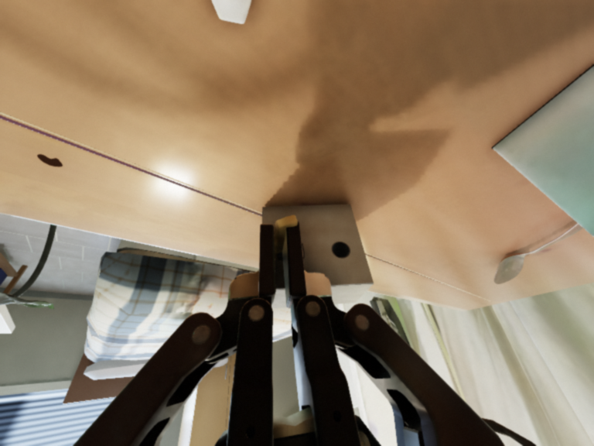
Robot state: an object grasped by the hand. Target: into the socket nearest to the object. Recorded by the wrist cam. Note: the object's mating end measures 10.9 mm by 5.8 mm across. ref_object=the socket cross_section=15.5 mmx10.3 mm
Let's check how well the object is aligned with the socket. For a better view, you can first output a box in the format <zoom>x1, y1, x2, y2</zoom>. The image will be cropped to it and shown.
<zoom>240, 190, 340, 290</zoom>
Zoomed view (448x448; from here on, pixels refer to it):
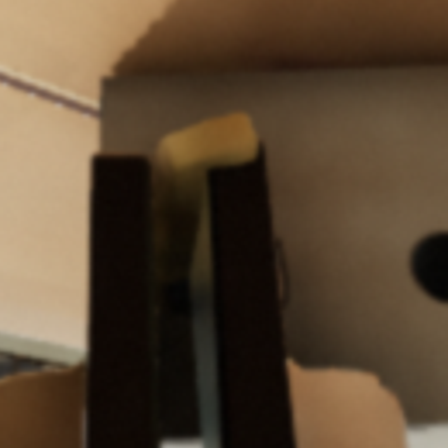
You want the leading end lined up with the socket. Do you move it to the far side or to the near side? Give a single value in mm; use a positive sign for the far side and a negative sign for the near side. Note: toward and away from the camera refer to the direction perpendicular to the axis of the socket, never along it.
-0.9
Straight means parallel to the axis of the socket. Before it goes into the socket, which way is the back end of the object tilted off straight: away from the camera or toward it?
The back end is tilted 4° away from the camera.
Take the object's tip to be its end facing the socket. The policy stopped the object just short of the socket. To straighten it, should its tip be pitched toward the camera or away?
Its tip should be pitched away from the camera.
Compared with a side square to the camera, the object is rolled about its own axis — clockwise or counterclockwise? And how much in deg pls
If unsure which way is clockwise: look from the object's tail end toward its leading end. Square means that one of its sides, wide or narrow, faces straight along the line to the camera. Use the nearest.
Counterclockwise, 28 degrees
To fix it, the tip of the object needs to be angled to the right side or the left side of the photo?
It needs to be angled to the right side.
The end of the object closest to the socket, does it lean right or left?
It leans left.
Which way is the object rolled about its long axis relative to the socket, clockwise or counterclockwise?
Counterclockwise
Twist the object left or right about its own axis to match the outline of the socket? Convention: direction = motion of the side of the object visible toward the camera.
Left
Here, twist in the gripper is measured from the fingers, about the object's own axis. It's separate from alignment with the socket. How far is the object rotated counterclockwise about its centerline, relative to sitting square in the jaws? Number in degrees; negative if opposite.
16
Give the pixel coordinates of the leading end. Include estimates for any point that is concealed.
(186, 266)
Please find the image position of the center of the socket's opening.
(223, 277)
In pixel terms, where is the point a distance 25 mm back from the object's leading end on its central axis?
(208, 147)
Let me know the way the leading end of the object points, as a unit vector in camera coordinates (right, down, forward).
[-0.15, 0.63, 0.76]
